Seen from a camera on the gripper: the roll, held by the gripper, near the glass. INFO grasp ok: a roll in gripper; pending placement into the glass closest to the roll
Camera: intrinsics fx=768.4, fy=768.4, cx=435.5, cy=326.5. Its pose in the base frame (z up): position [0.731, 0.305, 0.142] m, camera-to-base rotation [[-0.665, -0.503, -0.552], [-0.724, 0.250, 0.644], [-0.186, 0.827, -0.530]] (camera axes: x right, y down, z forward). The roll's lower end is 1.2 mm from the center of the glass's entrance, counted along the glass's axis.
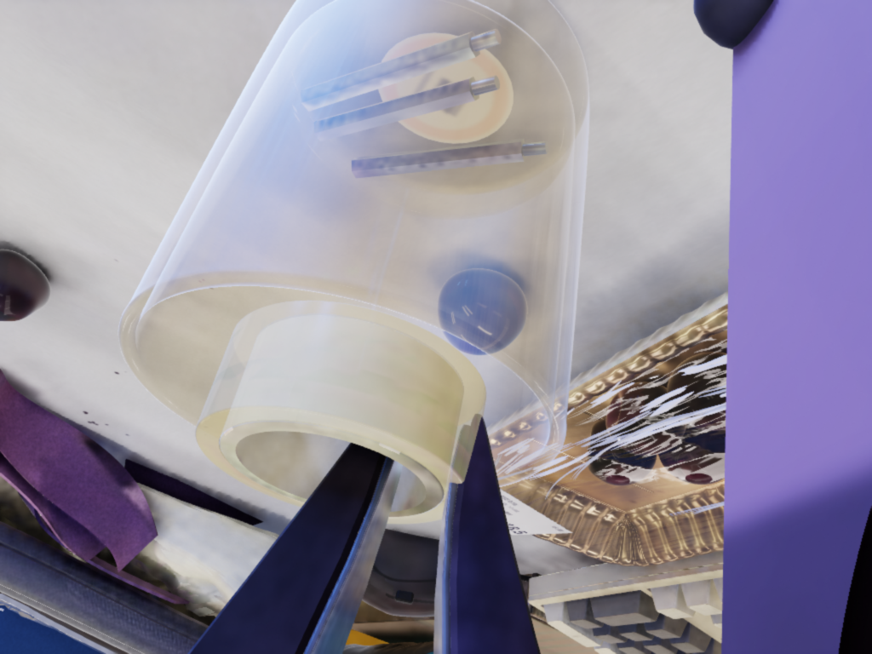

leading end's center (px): [359, 374]
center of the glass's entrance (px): [341, 407]
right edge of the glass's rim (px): [538, 460]
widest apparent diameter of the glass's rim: 426 px
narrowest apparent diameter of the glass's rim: 180 px
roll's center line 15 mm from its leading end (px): [334, 460]
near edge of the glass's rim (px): [370, 299]
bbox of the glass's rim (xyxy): [134, 284, 549, 490]
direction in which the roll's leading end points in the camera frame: [0.19, -0.83, 0.52]
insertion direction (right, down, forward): [0.19, -0.83, 0.53]
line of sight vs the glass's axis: 65.5 degrees
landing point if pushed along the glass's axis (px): [360, 367]
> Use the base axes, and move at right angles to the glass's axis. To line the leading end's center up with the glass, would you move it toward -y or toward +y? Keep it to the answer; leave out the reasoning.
+y
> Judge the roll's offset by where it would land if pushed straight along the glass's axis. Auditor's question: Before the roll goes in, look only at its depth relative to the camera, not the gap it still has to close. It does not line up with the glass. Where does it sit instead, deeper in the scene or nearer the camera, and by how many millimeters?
Nearer the camera, 16.8 mm
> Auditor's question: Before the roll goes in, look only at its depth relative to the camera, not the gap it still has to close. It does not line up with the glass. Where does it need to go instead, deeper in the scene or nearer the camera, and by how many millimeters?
Deeper in the scene, 16.8 mm
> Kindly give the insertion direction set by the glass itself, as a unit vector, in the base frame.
[0.00, 0.00, -1.00]
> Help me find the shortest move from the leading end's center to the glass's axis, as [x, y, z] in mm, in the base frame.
[-8.5, 14.5, 0.0]
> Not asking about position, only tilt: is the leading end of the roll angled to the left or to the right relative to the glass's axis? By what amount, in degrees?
right, 0.2 degrees
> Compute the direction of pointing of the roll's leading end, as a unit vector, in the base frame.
[0.01, -0.01, -1.00]
